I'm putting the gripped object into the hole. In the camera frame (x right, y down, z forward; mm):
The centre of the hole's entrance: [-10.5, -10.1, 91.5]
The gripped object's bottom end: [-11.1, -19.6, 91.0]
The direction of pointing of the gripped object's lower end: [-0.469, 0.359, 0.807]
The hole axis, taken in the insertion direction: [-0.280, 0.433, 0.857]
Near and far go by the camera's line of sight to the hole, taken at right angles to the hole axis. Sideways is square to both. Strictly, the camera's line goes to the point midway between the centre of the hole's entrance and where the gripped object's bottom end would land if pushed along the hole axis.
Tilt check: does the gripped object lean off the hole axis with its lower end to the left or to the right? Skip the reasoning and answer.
left
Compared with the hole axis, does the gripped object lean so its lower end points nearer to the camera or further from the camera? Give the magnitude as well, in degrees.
0°
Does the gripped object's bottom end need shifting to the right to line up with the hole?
yes
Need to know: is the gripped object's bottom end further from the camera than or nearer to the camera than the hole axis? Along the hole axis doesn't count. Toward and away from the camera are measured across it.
further
